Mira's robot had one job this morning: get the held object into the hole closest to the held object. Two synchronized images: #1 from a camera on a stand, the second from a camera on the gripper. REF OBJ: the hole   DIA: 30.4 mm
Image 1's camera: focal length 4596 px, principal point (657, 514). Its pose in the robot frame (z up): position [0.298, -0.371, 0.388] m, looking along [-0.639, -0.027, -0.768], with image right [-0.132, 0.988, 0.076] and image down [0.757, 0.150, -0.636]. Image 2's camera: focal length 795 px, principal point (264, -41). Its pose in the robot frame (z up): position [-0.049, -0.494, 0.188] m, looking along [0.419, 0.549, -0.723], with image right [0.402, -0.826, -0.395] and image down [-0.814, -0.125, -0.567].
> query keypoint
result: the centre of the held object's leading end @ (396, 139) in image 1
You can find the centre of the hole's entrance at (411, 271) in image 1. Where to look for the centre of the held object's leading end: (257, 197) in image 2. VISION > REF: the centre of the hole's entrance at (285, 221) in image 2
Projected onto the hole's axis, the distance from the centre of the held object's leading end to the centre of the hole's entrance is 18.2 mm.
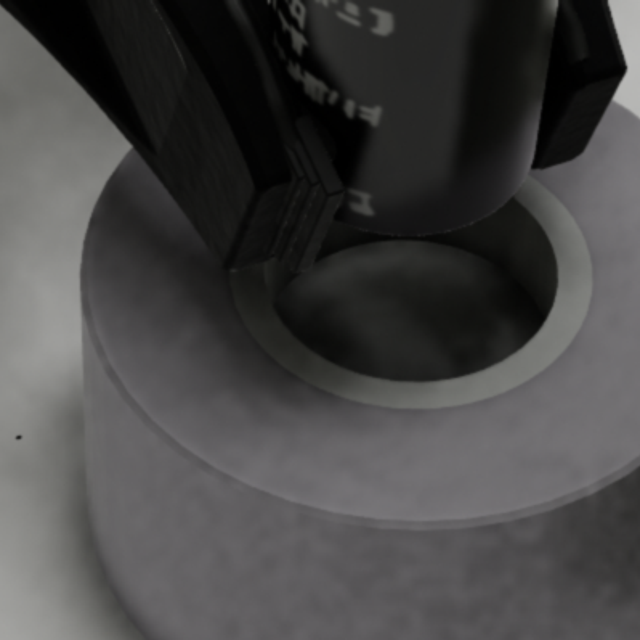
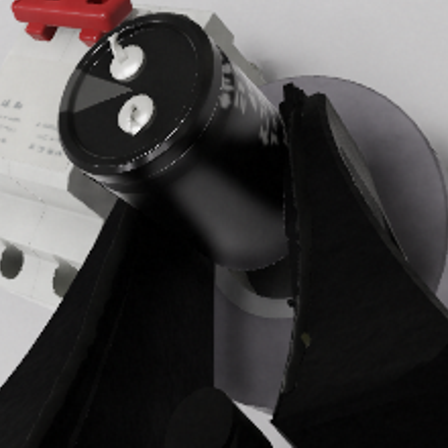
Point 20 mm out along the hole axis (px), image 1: (418, 135)
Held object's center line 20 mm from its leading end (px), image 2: (206, 153)
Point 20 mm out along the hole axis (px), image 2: (245, 187)
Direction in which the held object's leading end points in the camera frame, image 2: [0.43, 0.59, 0.68]
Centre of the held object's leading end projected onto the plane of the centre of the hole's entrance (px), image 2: (292, 228)
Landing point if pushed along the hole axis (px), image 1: (391, 262)
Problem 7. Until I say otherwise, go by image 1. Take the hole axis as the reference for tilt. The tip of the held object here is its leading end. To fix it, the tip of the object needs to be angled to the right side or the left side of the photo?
It needs to be angled to the right side.
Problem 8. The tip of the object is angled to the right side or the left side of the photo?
It is angled to the left side.
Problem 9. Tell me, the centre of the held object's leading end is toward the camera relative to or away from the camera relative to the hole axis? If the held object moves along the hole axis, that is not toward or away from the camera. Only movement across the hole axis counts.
Away
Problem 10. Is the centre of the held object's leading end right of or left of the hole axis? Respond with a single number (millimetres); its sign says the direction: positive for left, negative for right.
+2
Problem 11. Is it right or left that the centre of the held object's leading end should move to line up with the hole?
Right
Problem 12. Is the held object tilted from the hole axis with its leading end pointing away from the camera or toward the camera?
Away
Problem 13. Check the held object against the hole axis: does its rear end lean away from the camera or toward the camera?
Toward
